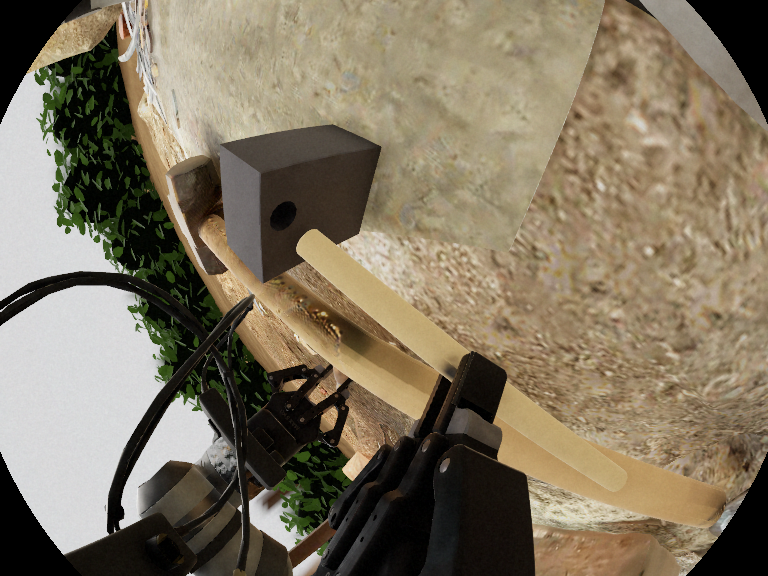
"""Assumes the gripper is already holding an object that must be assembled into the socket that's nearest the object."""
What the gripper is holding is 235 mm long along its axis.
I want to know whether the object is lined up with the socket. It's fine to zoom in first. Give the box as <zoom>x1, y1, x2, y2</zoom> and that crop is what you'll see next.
<zoom>220, 150, 390, 320</zoom>
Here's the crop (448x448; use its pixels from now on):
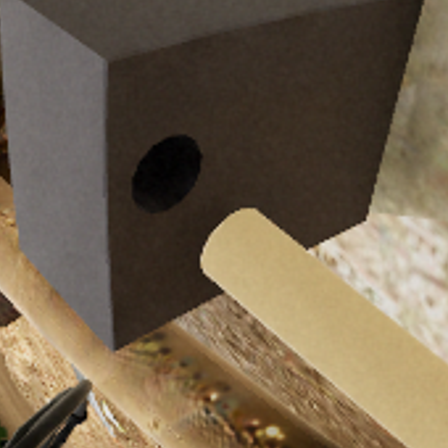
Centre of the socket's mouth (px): (167, 174)
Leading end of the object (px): (224, 236)
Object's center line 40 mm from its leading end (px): (404, 380)
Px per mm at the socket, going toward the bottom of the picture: 5.7
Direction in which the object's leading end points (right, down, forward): [-0.78, -0.62, 0.07]
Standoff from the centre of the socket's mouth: 13.3 mm
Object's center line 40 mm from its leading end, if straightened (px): (392, 375)
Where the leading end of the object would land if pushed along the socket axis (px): (179, 199)

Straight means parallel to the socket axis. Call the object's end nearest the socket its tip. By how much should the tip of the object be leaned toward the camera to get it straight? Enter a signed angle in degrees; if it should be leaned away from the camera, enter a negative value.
-13°

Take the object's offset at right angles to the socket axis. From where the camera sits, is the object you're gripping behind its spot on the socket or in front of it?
Behind

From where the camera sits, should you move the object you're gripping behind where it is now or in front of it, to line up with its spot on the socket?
In front
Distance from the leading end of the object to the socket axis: 7.1 mm
